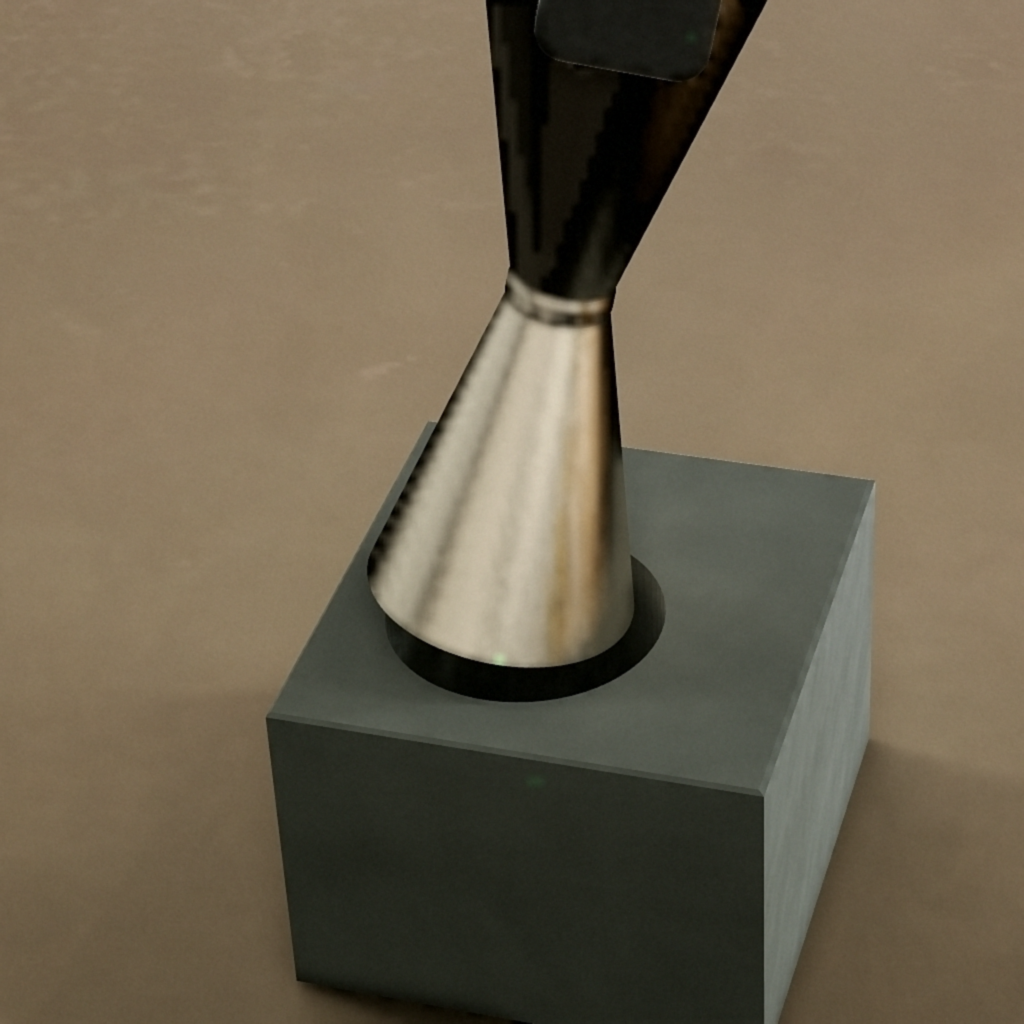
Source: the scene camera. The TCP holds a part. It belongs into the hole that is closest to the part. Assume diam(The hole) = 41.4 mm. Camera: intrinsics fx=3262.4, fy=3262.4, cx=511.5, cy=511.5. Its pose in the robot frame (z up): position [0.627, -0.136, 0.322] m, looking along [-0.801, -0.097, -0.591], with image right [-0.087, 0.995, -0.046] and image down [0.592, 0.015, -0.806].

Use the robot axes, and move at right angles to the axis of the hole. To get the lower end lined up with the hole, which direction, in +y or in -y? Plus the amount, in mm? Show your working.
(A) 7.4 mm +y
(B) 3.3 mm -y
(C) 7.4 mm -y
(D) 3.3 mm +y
Move right ≈ 3.4 mm, along [-0.12, 0.99, 0.00]
Move away from the camera ≈ 0.2 mm, along [-0.99, -0.12, 0.00]
y: 3.4 × 0.99 + 0.2 × -0.12 = 3.3 mm
Answer: D

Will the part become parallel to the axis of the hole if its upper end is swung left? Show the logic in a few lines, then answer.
Lower end at (500, 589)
50 mm back along its center line: (559, 292)
If it were straight, that would be at (482, 301)
The difference has a component of 77.6 px right
At about 7.25 px/mm, that's 77.6 / 7.25 = 10.7 mm
Its upper end leans asin(10.7 / 50) = 12° that way, so its lower end points left
Answer: Yes

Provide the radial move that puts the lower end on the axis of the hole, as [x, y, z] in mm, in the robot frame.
[-0.6, 3.4, 0.0]

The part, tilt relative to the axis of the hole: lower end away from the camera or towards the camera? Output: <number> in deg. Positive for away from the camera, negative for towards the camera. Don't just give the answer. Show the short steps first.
If it were straight, the part would be seen about 52° from end-on
It's seen about 57° from end-on
Its upper end leans 57 - 52 = 5° away from the camera, so its lower end points towards the camera
Answer: -5

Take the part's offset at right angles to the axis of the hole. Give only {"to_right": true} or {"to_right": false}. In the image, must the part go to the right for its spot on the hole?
{"to_right": true}

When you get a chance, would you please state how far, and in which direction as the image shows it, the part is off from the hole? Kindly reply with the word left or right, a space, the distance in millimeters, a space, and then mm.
left 3.4 mm
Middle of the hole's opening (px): (525, 612)
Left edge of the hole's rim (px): (384, 620)
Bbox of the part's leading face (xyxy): [366, 515, 632, 668]
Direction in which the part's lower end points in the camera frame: [-0.17, 0.84, 0.52]
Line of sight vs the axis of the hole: 52 degrees
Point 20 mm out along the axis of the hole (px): (519, 503)
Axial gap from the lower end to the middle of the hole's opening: 4.7 mm
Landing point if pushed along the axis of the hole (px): (501, 614)
